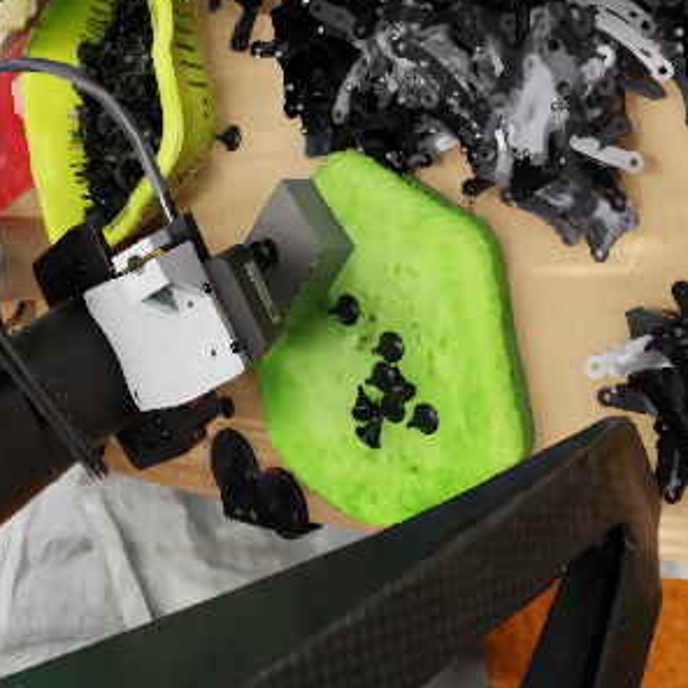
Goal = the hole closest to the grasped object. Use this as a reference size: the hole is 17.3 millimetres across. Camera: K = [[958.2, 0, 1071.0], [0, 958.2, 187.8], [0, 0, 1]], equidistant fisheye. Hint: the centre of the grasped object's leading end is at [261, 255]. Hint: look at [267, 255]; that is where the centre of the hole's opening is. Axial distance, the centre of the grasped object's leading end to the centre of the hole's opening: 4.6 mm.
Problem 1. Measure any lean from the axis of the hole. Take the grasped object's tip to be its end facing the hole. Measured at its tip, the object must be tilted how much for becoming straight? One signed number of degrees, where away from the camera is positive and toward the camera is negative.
-12.3°

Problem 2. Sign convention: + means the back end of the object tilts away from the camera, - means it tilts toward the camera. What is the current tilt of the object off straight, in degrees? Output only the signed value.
-12.3

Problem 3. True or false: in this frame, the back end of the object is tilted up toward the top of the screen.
False

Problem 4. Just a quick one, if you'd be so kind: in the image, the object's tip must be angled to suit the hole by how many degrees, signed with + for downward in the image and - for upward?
+13.4°

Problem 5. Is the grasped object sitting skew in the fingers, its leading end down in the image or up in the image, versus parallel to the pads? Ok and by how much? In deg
Can't tell exactly from this view: probably between 23.0° up and 24.0° down. I'd look again from closer, or from another side.

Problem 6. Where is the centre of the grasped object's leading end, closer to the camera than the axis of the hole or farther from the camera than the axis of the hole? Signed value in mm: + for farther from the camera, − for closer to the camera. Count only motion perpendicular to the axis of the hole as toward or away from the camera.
+0.2
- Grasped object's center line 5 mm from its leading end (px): [256, 258]
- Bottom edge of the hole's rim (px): [269, 272]
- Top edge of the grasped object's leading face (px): [258, 240]
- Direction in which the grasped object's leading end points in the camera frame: [-0.21, -0.22, 0.95]
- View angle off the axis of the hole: 48.9°
